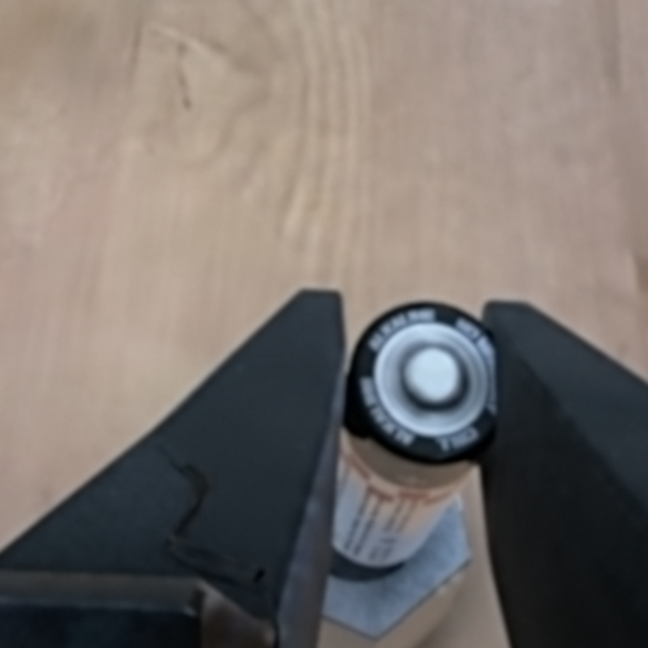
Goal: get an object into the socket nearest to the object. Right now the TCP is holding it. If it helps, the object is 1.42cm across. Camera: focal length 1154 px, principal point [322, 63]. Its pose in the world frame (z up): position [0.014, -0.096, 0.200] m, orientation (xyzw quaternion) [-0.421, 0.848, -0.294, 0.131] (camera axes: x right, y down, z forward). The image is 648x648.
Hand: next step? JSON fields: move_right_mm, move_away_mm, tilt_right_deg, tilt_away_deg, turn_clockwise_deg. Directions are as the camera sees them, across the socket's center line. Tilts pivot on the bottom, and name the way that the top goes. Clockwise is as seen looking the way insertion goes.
{"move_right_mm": -2.0, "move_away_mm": 0.3, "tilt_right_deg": -3, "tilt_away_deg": 4, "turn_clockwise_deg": 0}
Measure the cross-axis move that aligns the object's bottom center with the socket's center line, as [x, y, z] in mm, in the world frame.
[1.7, 1.1, 0.0]
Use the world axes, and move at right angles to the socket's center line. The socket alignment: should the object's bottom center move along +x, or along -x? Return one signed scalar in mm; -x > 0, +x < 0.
-1.7
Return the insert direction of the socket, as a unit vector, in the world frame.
[0.00, 0.00, -1.00]
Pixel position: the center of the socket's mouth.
[357, 509]
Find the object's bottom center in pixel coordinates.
[375, 503]
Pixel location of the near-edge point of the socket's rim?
[344, 580]
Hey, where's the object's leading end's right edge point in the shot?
[433, 517]
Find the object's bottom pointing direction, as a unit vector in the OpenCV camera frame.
[-0.06, 0.54, 0.84]
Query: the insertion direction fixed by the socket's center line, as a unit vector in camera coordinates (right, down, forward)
[-0.03, 0.61, 0.79]
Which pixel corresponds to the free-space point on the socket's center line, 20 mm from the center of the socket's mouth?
[366, 455]
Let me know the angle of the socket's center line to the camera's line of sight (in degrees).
17
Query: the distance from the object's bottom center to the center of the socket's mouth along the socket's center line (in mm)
5.0
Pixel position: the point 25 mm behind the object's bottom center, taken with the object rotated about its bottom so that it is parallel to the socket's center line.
[390, 429]
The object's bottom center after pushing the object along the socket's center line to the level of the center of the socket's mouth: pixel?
[373, 515]
